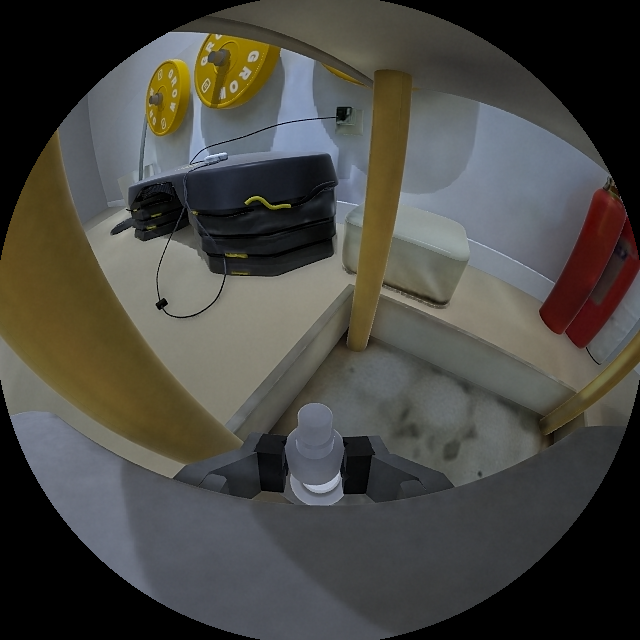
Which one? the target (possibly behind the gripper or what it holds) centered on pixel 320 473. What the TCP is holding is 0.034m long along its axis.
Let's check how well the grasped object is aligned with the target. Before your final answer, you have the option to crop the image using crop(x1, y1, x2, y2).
crop(260, 400, 370, 510)
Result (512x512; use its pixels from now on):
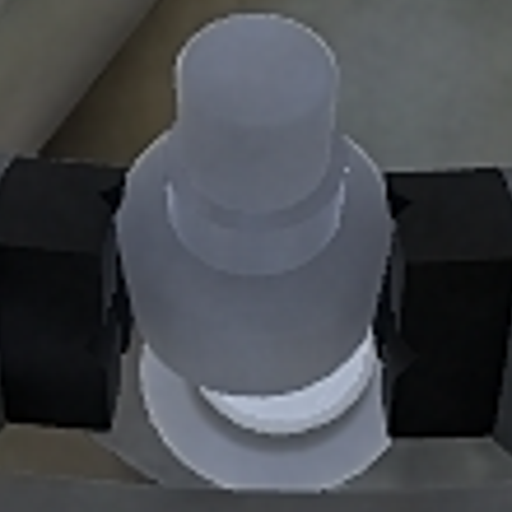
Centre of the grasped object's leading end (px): (253, 289)
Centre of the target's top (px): (282, 343)
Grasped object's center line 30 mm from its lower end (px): (256, 99)
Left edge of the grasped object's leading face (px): (130, 284)
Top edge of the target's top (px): (282, 259)
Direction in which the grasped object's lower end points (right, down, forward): [-0.02, 0.89, 0.46]
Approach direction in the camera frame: [-0.01, 0.69, 0.72]
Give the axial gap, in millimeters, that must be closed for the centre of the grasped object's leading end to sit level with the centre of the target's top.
Hard to tell when looking along the axis: about 2 to 13 mm. A look from the side would help.
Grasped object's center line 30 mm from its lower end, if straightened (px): (247, 231)
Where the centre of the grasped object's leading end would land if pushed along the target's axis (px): (254, 294)
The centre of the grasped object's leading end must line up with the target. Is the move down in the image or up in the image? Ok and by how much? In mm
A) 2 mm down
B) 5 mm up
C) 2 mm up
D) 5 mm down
D
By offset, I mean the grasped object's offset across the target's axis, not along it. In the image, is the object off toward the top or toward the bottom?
Top
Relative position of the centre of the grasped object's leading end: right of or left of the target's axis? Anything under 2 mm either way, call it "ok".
Left
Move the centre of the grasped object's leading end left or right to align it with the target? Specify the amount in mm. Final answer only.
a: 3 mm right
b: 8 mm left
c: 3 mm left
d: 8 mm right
a
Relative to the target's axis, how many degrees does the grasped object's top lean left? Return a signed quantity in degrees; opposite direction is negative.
-1
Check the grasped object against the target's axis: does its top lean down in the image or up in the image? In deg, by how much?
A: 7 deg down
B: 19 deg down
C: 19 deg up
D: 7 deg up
C
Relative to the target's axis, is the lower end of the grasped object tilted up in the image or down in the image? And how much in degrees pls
Down, 19 deg
